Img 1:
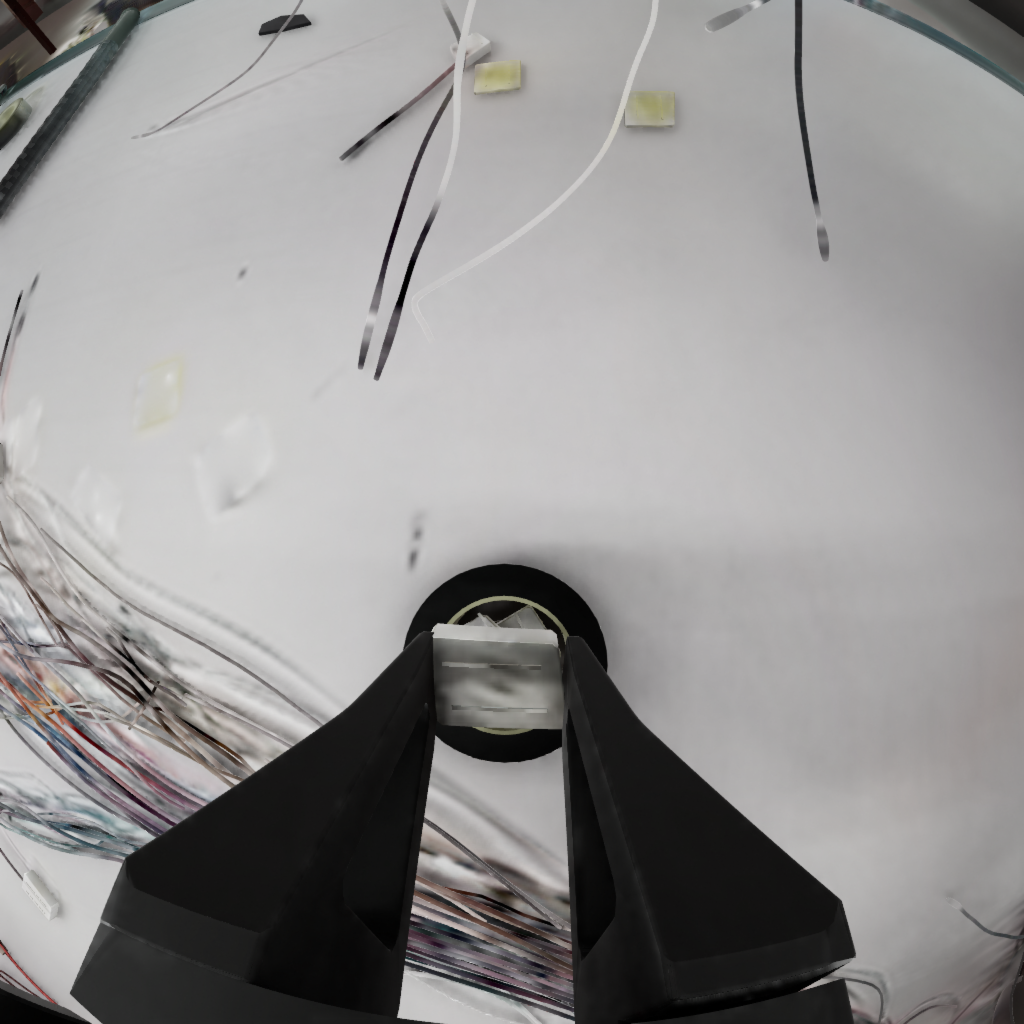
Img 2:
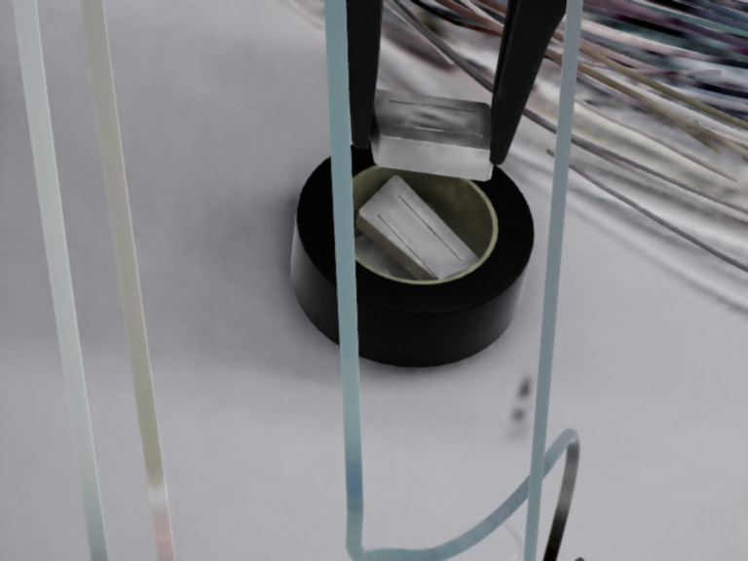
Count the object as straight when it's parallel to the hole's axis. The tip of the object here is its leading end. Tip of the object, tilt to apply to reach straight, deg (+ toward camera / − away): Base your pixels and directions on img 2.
-14°
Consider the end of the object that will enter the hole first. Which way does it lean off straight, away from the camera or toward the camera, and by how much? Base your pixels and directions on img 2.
Toward the camera, 14°
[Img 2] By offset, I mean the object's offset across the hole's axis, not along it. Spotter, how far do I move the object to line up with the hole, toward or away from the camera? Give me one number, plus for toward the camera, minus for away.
-5 mm
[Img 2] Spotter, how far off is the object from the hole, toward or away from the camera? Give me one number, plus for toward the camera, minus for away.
+5 mm
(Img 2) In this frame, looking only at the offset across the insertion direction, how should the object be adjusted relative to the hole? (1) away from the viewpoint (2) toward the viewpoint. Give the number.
1
